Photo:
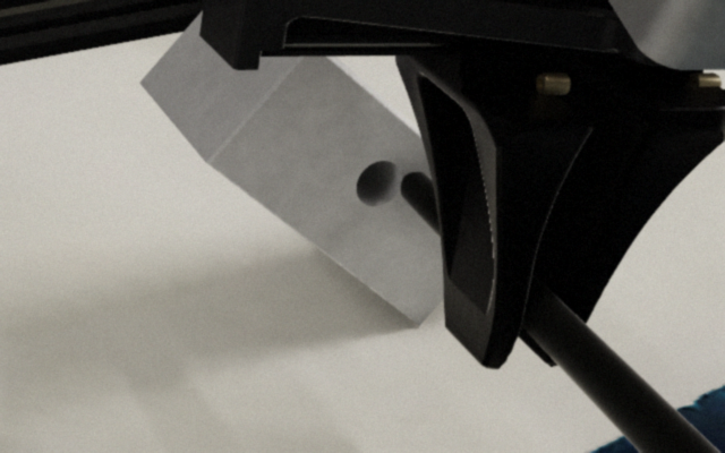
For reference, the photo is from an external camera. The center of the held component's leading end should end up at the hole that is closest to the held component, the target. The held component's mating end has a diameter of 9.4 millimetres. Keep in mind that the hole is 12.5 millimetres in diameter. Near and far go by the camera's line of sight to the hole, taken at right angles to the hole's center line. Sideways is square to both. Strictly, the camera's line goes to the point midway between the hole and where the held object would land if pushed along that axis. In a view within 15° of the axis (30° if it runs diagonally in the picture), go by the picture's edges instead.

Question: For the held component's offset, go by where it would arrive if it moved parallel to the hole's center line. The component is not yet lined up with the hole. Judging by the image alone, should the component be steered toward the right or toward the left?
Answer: Toward the left
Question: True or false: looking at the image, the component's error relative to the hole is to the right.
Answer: True
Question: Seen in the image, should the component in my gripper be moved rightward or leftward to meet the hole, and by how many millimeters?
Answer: Leftward, 5.9 mm
